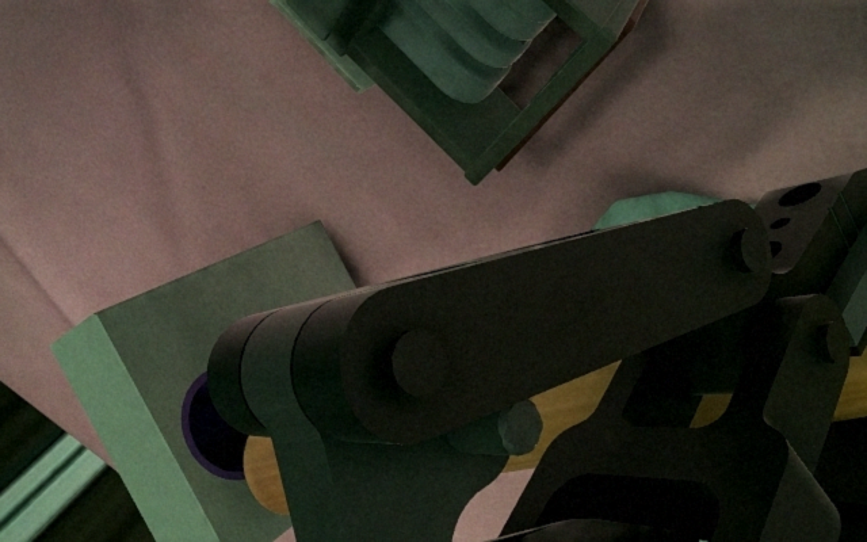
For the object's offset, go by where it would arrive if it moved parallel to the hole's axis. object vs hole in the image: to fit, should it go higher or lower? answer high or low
high

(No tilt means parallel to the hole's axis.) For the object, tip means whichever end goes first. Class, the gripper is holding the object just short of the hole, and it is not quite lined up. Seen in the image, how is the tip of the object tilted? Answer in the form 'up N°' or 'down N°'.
up 4°

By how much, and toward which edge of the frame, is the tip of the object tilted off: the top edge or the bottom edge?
4° toward the top edge

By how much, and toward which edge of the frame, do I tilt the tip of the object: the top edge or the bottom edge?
4° toward the bottom edge

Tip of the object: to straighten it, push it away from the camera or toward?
Away
